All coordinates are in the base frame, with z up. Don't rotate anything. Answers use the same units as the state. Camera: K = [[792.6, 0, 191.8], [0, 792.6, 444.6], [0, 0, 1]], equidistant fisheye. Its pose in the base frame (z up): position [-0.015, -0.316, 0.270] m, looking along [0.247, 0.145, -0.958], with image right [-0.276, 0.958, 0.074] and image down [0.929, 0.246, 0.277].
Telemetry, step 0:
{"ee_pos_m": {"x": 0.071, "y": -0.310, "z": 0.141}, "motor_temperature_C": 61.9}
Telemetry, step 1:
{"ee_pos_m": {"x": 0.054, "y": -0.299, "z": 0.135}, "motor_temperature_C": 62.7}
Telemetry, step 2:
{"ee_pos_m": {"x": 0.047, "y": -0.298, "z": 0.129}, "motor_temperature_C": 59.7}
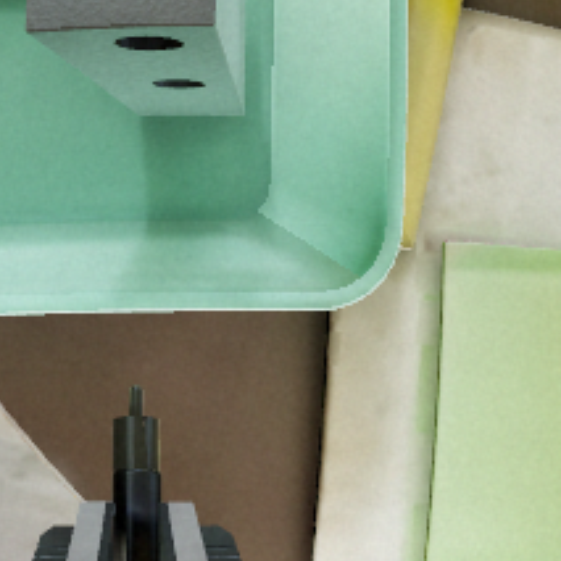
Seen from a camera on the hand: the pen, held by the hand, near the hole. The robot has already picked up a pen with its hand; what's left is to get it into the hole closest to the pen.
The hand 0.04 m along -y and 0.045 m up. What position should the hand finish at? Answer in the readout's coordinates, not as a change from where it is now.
{"x": 0.047, "y": -0.338, "z": 0.174}
